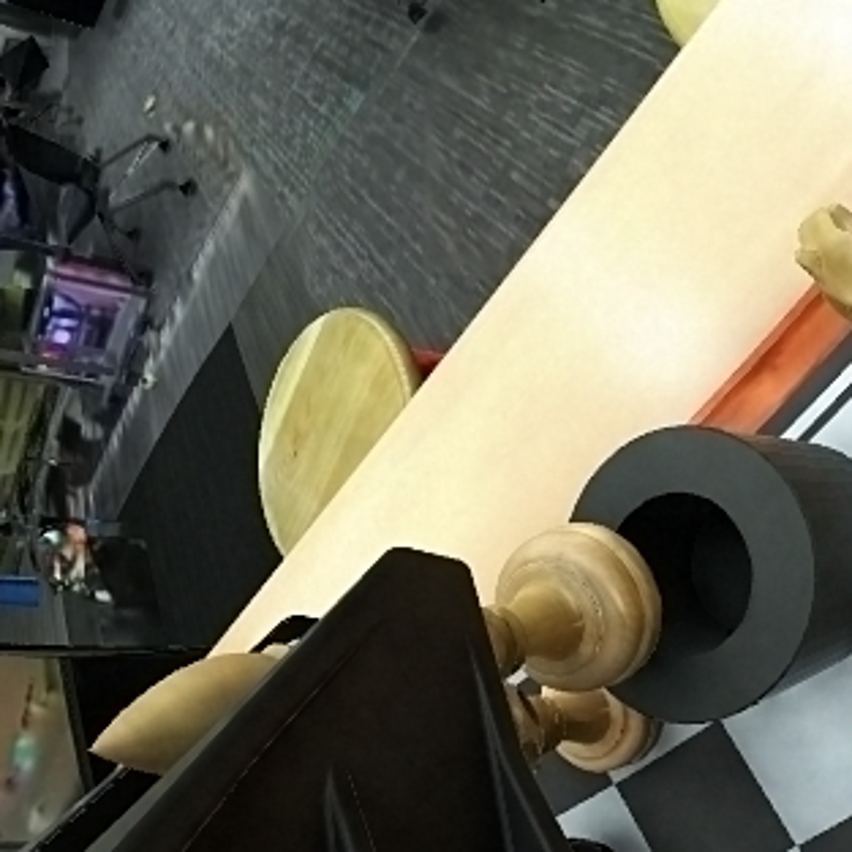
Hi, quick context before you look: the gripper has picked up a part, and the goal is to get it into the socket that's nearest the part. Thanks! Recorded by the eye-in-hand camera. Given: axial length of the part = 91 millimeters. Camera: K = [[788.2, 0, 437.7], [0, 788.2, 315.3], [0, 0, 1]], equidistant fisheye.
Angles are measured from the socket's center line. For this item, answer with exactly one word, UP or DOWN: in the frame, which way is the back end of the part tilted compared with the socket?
DOWN

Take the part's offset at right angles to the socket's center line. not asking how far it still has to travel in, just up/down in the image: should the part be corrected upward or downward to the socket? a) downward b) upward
b

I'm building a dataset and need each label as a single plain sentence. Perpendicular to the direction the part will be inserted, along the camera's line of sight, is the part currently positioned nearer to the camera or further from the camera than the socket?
It is positioned further from the camera.

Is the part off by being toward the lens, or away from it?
Away from the lens, 10.2 mm.

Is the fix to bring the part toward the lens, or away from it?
Toward the lens, 10.2 mm.

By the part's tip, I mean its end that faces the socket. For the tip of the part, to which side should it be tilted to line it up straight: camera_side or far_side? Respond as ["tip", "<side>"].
["tip", "camera_side"]
